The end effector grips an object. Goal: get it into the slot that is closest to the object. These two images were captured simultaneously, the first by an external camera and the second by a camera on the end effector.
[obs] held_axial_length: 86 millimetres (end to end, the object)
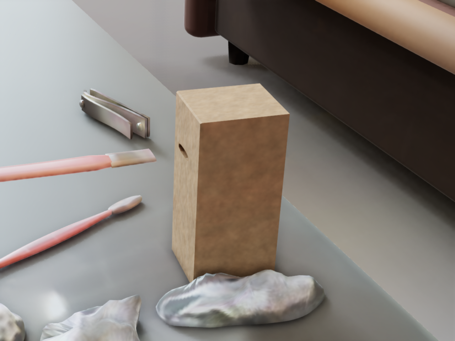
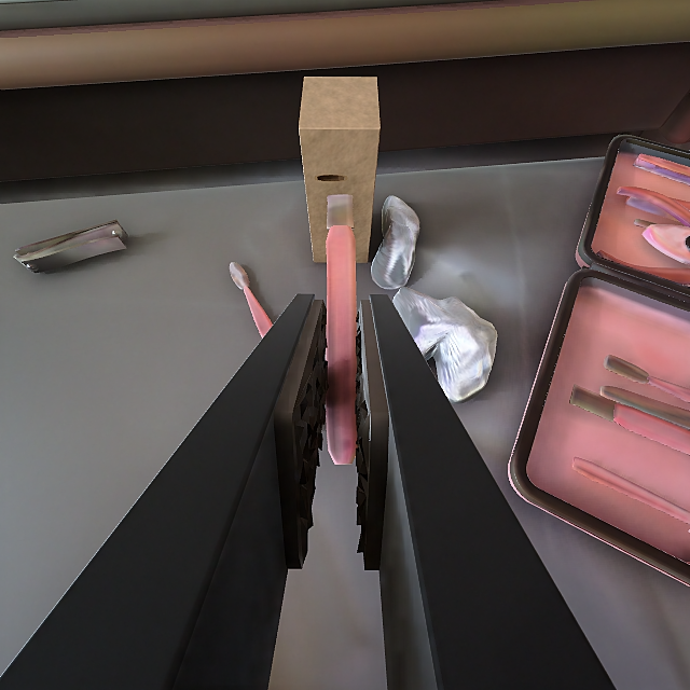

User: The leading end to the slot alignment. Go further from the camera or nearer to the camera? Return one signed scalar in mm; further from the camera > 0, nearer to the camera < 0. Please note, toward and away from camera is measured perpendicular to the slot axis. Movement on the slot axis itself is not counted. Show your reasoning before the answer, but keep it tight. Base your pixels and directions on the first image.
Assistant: The first image: leading end at [152, 155], slot at [183, 151]
The second image: leading end at [340, 196], slot at [331, 178]
Let g be the gap along the axis, d the offset away from the first image's camera, and s the offset downward in the first image
s ≈ 0.1 mm
In the first image it looks 9.9 mm out along the axis: 0.96 g + 0.28 d = 9.9
In the second image it looks 3.2 mm across the axis (right is positive): -0.85 d + 0.53 s = 3.2
Solving: g = 11.4 mm, d = -3.7 mm
So: 3.7

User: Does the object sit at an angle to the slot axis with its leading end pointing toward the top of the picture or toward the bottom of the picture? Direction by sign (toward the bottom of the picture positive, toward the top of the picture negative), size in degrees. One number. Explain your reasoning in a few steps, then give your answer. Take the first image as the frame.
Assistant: Leading end at [152, 155]
30 mm back along its center line: [59, 166]
If it were straight, that would be at [59, 166]
The difference has a component of 0.8 px toward the bottom of the picture
At about 3.22 px/mm, that's 0.8 / 3.22 = 0.2 mm
Its tail end leans asin(0.2 / 30) = 0° that way
So: 0

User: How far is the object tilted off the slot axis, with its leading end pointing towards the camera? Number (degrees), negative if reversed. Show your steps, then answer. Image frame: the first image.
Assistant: If it were straight, the object would be seen about 76° from end-on
It's seen about 75° from end-on
Its tail end leans 76 - 75 = 1° nearer to the camera, so its leading end points further from the camera
So: -1
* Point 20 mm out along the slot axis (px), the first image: [124, 158]
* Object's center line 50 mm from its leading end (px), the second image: [341, 324]
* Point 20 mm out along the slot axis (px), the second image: [329, 218]
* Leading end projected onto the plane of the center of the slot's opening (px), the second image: [340, 173]
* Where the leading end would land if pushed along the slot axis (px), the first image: [186, 151]

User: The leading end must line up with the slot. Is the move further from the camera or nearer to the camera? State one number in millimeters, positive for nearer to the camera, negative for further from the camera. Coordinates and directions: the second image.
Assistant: -1.9
